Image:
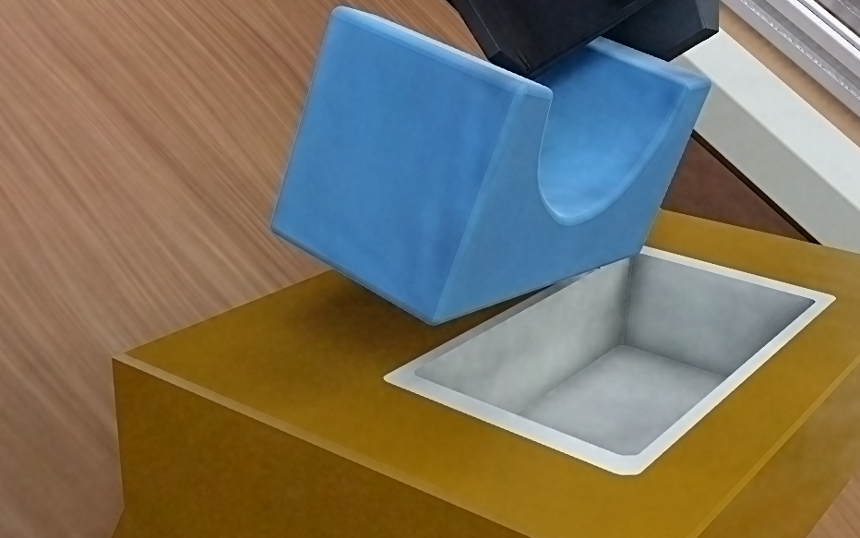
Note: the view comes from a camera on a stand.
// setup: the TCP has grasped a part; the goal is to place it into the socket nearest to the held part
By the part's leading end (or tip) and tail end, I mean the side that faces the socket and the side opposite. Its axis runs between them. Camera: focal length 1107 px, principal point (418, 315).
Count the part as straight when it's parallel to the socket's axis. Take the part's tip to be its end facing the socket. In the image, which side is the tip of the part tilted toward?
Left
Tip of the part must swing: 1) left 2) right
2
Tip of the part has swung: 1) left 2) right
1
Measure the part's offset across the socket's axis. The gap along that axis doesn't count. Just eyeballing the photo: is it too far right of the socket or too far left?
It's too far left.
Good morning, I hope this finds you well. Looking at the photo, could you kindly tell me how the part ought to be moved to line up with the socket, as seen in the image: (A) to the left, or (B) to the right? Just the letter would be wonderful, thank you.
B
